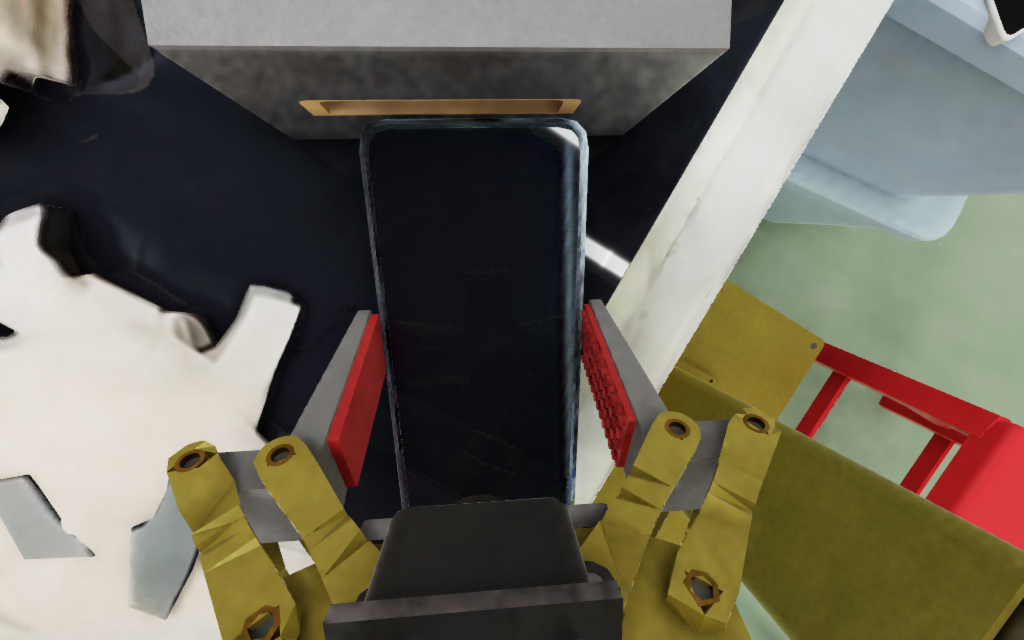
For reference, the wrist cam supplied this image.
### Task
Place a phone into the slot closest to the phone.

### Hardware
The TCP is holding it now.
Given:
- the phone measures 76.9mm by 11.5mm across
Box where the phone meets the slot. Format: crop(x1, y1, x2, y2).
crop(180, 60, 760, 640)
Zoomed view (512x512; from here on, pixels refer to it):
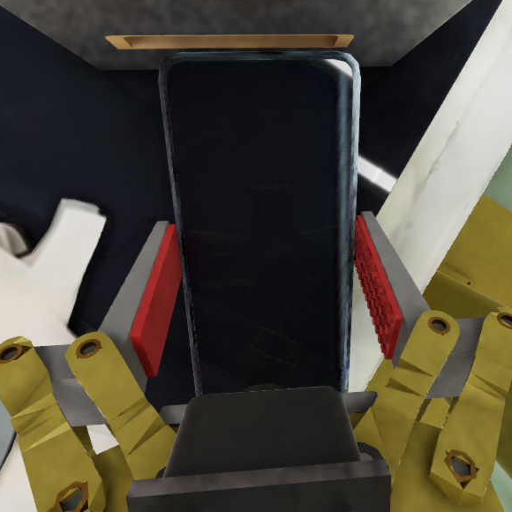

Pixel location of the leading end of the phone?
(259,53)

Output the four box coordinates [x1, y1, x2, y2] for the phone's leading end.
[164, 48, 351, 57]

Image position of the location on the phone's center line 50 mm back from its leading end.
(265,183)

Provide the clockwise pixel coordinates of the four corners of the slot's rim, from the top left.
(120,36), (339,35), (333,46), (132,48)

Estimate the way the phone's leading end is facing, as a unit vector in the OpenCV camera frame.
[-0.03, -0.97, -0.24]

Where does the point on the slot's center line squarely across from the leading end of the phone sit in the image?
(234,51)

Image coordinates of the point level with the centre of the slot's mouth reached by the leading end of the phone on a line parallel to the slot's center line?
(259,43)

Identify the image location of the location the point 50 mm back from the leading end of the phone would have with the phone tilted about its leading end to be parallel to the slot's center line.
(265,184)

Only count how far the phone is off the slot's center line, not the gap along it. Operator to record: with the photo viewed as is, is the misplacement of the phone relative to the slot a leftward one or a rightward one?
Rightward

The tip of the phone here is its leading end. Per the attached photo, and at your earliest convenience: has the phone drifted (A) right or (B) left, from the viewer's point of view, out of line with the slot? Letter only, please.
A

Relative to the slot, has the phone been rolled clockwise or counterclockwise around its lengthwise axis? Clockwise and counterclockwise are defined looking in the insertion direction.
Counterclockwise

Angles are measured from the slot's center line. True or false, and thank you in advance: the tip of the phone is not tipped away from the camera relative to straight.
True

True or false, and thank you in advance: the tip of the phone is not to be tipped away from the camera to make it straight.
False
